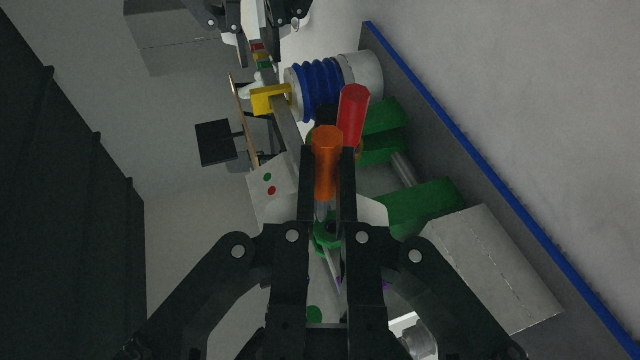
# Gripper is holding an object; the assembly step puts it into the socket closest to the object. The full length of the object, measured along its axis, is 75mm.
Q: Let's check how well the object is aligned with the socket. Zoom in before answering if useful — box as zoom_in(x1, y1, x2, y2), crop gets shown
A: zoom_in(260, 180, 360, 280)
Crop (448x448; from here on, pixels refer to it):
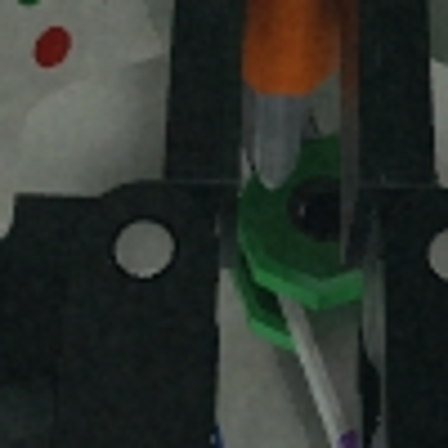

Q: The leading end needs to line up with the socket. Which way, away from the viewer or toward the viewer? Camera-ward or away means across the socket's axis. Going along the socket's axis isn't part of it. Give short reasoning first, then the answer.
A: Leading end at (273,179), socket at (323,208)
Gap along the axis ≈ 12.4 mm
Pushed straight in, it lands at (268,220)
Its miss has a component of 20.4 px toward the viewer
Scale that way ≈ 6.28 px/mm
Offset = 20.4 / 6.28 = 3.2 mm
Answer: Away

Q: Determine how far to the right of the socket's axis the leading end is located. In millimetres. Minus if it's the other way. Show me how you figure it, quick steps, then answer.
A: Leading end at (273,179), socket at (323,208)
Gap along the axis ≈ 12.4 mm
Pushed straight in, it lands at (268,220)
Its miss has a component of 52.6 px to the left
Scale that way ≈ 6.95 px/mm
Offset = 52.6 / 6.95 = 7.6 mm
Answer: -7.6

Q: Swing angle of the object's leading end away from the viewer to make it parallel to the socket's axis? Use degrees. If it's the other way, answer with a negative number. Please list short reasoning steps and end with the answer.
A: Leading end at (273,179)
30 mm back along its center line: (282,61)
If it were straight, that would be at (287,62)
The difference has a component of 0.1 px toward the viewer
At about 7.12 px/mm, that's 0.1 / 7.12 = 0.0 mm
Its rear end leans asin(0.0 / 30) = 0° that way
Answer: 0

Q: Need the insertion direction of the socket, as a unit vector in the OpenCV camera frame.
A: [-0.05, 0.57, 0.82]

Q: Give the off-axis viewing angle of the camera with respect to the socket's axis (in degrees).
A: 27 deg

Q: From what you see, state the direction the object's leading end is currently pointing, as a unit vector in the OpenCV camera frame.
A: [-0.03, 0.57, 0.82]

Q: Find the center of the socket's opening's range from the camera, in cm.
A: 20.6 cm
